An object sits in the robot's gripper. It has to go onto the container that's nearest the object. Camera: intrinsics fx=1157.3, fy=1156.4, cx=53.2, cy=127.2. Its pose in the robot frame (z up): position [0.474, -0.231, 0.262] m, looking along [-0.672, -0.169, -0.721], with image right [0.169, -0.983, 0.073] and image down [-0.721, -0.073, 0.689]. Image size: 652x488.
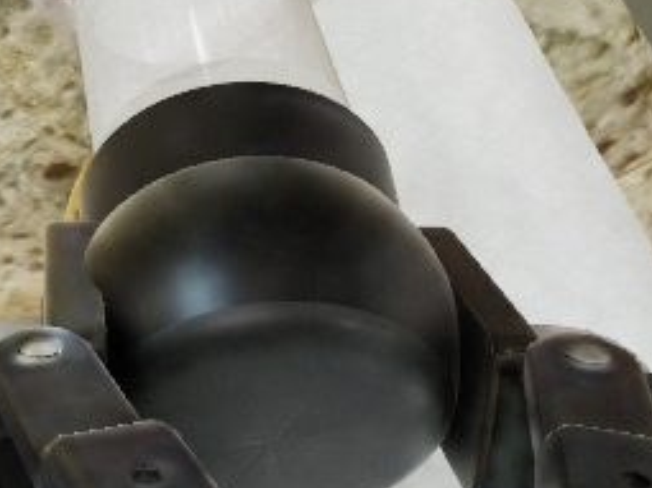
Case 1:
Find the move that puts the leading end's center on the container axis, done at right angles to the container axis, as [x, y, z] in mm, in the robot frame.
[-0.1, -0.5, 0.0]
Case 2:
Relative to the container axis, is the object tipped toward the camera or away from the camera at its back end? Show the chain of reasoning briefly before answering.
Leading end at [233, 200]
30 mm back along its center line: [258, 356]
If it were straight, that would be at [274, 363]
The difference has a component of 8.9 px toward the camera
At about 4.18 px/mm, that's 8.9 / 4.18 = 2.1 mm
Its back end leans asin(2.1 / 30) = 4° that way, so its leading end points away from the camera
Answer: Toward
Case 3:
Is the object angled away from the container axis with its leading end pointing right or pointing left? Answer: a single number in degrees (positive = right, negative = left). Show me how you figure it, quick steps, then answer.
Leading end at [233, 200]
30 mm back along its center line: [258, 356]
If it were straight, that would be at [274, 363]
The difference has a component of 14.6 px left
At about 7.47 px/mm, that's 14.6 / 7.47 = 2.0 mm
Its back end leans asin(2.0 / 30) = 4° that way, so its leading end points right
Answer: 4
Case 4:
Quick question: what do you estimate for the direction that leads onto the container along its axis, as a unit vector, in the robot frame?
[0.00, 0.00, -1.00]
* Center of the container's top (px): [225, 156]
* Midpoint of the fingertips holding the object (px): [236, 274]
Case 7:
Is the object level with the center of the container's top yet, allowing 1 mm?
No
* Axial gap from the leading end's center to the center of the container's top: 9.8 mm
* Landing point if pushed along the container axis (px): [222, 155]
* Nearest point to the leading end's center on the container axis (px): [236, 201]
